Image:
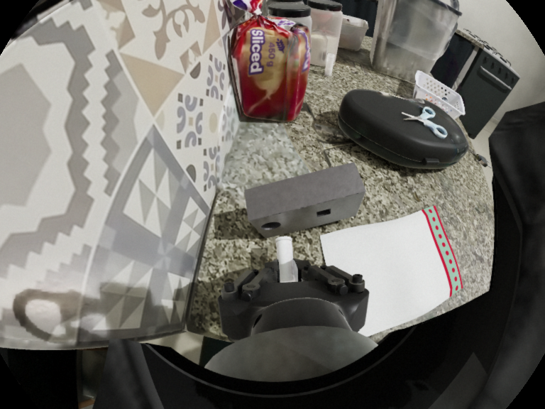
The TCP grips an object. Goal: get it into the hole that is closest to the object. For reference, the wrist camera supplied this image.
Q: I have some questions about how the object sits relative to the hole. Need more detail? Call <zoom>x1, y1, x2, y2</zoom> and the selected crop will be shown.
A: <zoom>220, 200, 320, 300</zoom>
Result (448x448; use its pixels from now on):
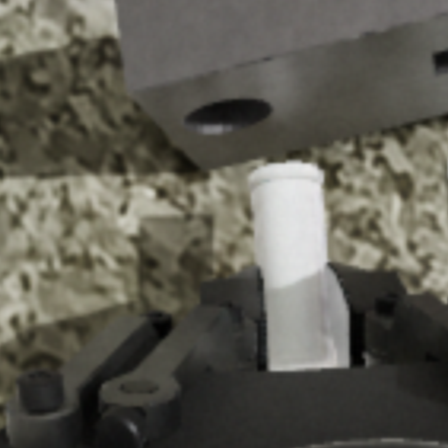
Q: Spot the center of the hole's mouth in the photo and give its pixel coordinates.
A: (227, 116)
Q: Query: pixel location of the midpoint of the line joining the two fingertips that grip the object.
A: (291, 273)
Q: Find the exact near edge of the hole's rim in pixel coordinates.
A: (223, 100)
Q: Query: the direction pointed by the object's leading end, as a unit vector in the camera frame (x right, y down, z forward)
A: [-0.06, -0.89, 0.45]
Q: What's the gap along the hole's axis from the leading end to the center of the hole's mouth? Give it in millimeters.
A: 16.4 mm
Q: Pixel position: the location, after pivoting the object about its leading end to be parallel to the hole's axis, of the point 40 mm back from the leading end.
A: (316, 330)
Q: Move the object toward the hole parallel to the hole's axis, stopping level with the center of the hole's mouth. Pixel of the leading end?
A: (273, 112)
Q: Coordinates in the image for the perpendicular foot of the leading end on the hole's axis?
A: (238, 178)
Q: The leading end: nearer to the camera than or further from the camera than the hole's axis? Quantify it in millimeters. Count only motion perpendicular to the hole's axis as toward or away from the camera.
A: Hard to tell from this view: probably between 1.0 mm nearer and 10.0 mm further. I'd look again from closer, or from another side.
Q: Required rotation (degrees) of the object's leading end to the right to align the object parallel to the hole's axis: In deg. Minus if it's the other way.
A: -7
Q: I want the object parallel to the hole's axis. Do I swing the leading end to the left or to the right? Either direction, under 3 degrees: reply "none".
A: Left
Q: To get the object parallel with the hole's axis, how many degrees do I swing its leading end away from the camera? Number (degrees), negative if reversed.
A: -1
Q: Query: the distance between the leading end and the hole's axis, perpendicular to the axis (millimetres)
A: 12.0 mm
